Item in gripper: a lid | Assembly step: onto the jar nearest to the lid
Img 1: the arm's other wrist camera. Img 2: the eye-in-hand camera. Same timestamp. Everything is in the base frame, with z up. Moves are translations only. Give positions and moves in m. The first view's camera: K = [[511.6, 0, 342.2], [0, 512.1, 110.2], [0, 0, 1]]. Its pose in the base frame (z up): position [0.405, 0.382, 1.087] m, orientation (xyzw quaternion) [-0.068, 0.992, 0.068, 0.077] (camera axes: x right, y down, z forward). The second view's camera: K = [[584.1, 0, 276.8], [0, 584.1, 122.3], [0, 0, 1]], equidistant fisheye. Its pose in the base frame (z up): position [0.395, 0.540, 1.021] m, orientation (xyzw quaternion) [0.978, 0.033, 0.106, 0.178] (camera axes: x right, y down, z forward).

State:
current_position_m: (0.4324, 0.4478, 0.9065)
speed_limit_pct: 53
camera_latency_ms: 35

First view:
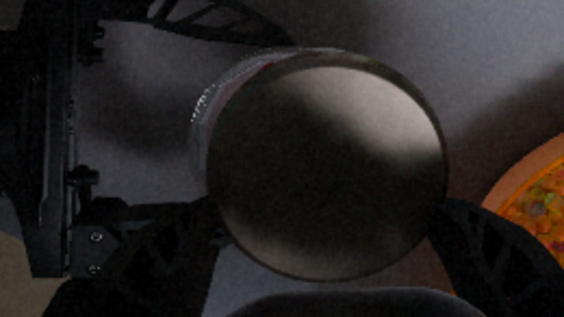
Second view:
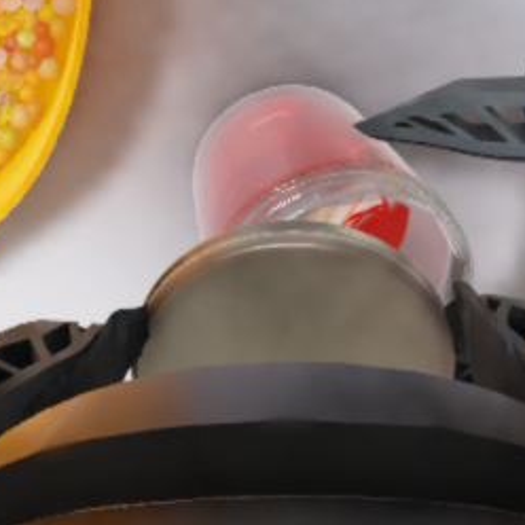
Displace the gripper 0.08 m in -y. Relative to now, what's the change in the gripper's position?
(0.0000, -0.0800, 0.0000)

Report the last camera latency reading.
35 ms

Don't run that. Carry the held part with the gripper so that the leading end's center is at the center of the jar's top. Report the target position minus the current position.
(0.0228, 0.0019, -0.0193)
